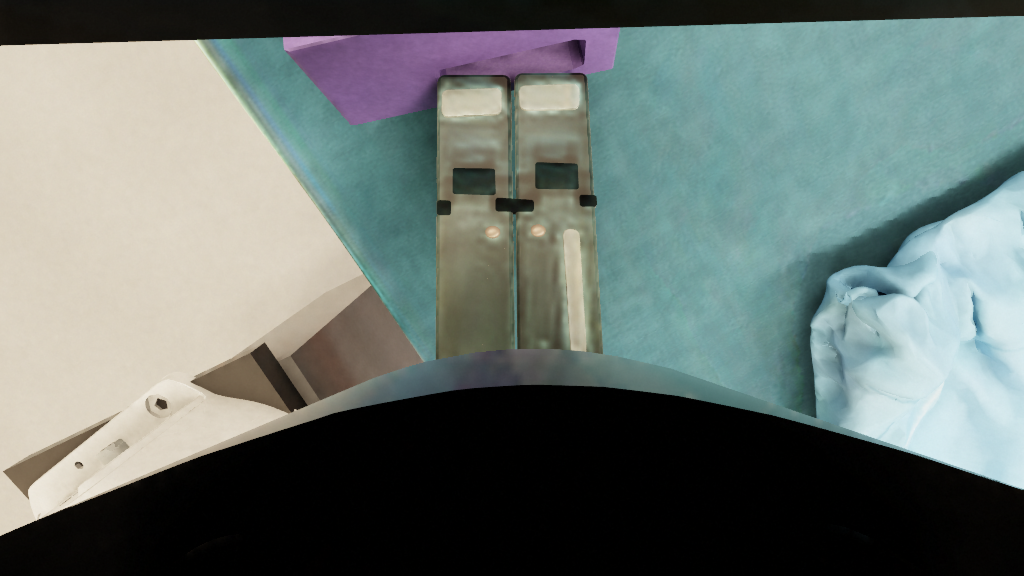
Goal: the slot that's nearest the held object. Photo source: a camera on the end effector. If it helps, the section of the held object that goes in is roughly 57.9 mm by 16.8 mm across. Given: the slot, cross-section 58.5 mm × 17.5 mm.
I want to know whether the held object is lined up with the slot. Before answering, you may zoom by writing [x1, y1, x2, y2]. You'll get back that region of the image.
[260, 0, 740, 480]
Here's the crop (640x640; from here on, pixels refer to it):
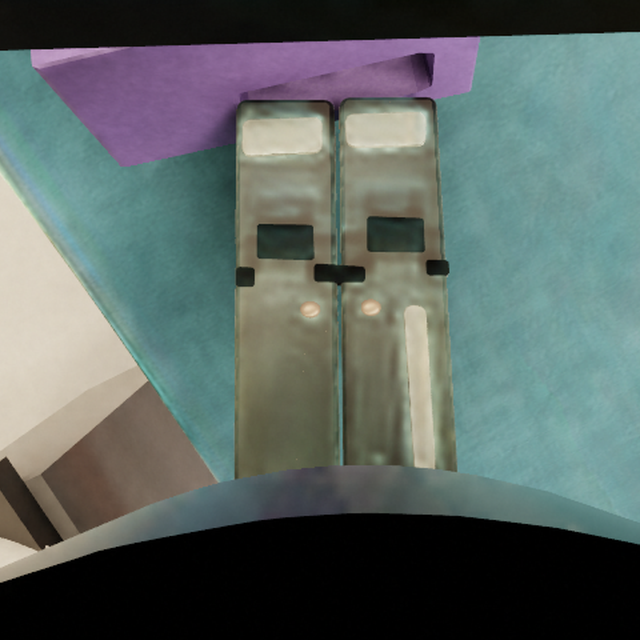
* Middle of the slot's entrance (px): (334, 92)
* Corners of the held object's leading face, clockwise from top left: (237, 97), (434, 93), (427, 124), (245, 127)
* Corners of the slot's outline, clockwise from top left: (230, 95), (435, 49), (432, 89), (246, 130)
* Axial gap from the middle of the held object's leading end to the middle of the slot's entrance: 4.6 mm
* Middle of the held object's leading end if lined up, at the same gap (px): (337, 106)
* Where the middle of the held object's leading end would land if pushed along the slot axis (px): (333, 97)

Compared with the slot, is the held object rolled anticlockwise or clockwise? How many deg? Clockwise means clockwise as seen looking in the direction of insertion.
Clockwise, 5 degrees

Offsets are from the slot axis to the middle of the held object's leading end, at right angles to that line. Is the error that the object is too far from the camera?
Yes

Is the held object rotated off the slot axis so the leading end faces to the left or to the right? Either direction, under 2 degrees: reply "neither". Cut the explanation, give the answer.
Right

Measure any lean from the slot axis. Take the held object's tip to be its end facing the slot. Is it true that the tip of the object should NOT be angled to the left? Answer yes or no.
no
